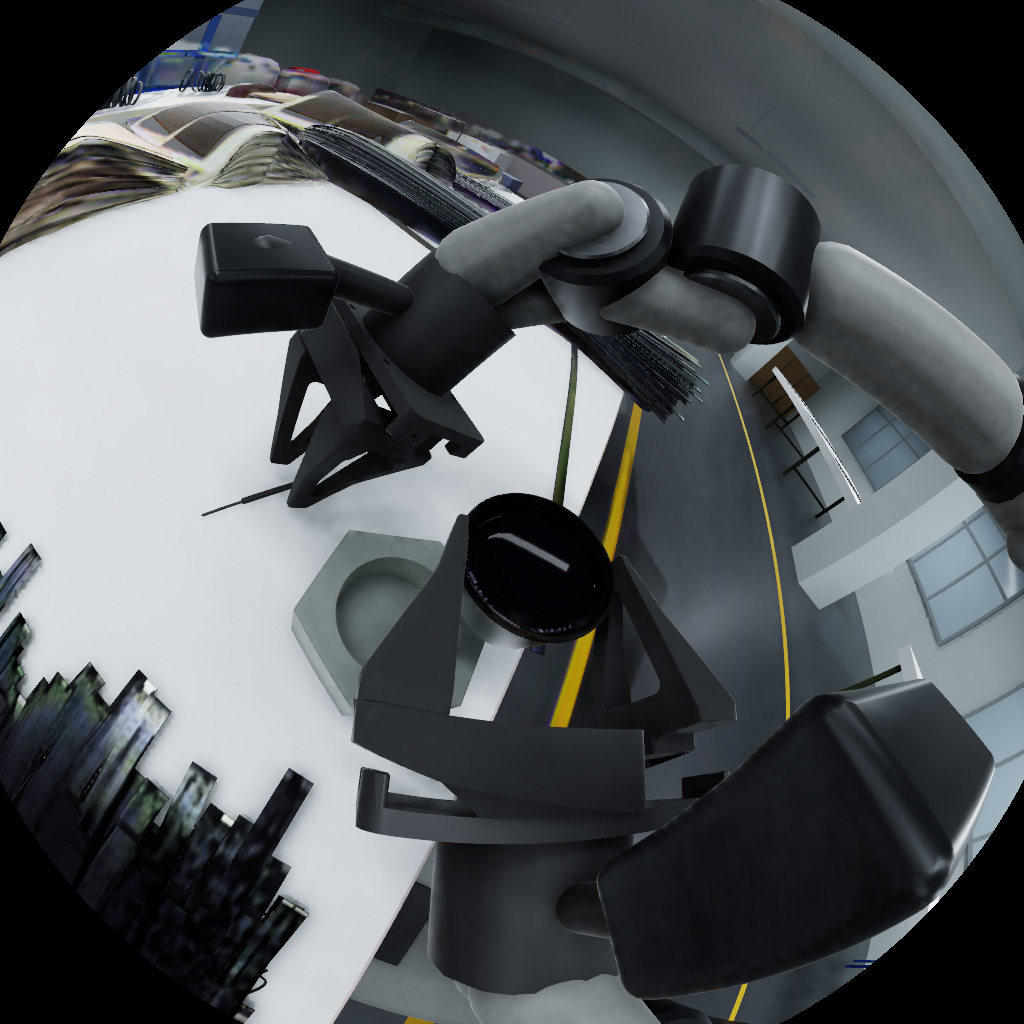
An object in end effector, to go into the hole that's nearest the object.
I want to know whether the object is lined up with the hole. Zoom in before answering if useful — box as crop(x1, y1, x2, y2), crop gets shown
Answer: crop(250, 360, 730, 840)
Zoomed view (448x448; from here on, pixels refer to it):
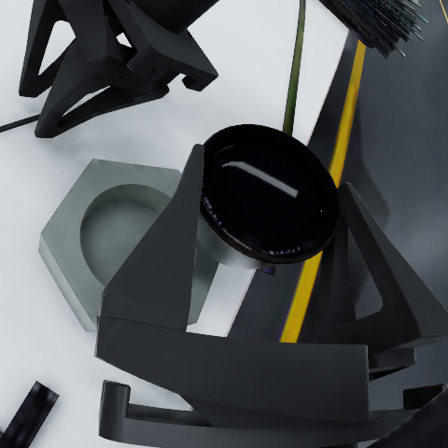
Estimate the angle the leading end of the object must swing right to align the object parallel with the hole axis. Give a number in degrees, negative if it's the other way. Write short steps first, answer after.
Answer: Leading end at (238, 228)
30 mm back along its center line: (262, 198)
If it were straight, that would be at (273, 204)
The difference has a component of 10.2 px left
At about 2.01 px/mm, that's 10.2 / 2.01 = 5.1 mm
Its top leans asin(5.1 / 30) = 10° that way, so its leading end points right
=> -10
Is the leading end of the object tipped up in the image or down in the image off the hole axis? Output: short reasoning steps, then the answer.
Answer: Leading end at (238, 228)
30 mm back along its center line: (262, 198)
If it were straight, that would be at (273, 204)
The difference has a component of 4.2 px up in the image
At about 2.07 px/mm, that's 4.2 / 2.07 = 2.0 mm
Its top leans asin(2.0 / 30) = 4° that way, so its leading end points down in the image
=> down
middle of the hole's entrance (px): (140, 239)
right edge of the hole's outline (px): (197, 252)
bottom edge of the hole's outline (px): (133, 299)
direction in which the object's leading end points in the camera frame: [-0.36, 0.61, 0.71]
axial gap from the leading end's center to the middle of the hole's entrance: 27.2 mm
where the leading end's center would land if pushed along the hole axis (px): (213, 245)
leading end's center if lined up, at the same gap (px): (158, 221)
